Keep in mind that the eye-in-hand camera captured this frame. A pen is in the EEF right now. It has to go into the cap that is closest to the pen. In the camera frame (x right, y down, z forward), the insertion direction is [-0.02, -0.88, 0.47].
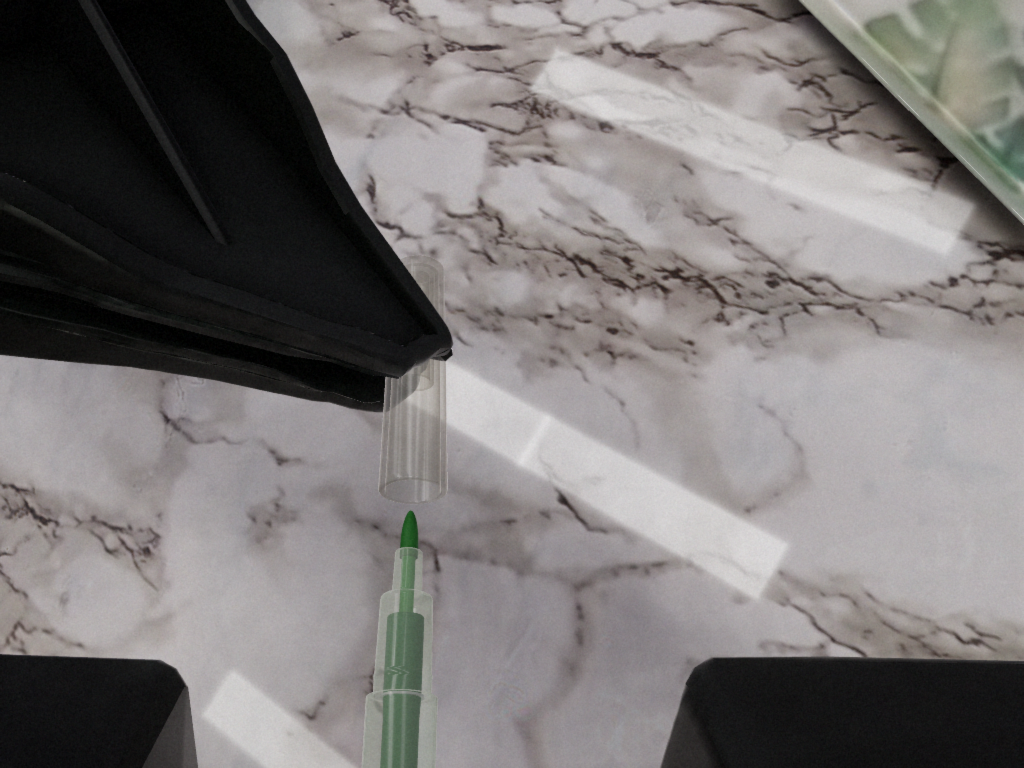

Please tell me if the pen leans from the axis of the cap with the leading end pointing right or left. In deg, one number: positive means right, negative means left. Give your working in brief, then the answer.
Leading end at (410, 510)
30 mm back along its center line: (401, 719)
If it were straight, that would be at (406, 719)
The difference has a component of 5.1 px left
At about 7.49 px/mm, that's 5.1 / 7.49 = 0.7 mm
Its rear end leans asin(0.7 / 30) = 1° that way, so its leading end points right
Final answer: 1
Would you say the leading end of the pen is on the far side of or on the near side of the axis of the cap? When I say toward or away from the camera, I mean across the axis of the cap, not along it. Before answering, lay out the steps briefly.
Leading end at (410, 510), cap at (412, 491)
Gap along the axis ≈ 4.4 mm
Pushed straight in, it lands at (411, 483)
Its miss has a component of 8.2 px to the near side
Scale that way ≈ 2.58 px/mm
Offset = 8.2 / 2.58 = 3.2 mm
Final answer: Near side
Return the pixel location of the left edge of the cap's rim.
(384, 490)
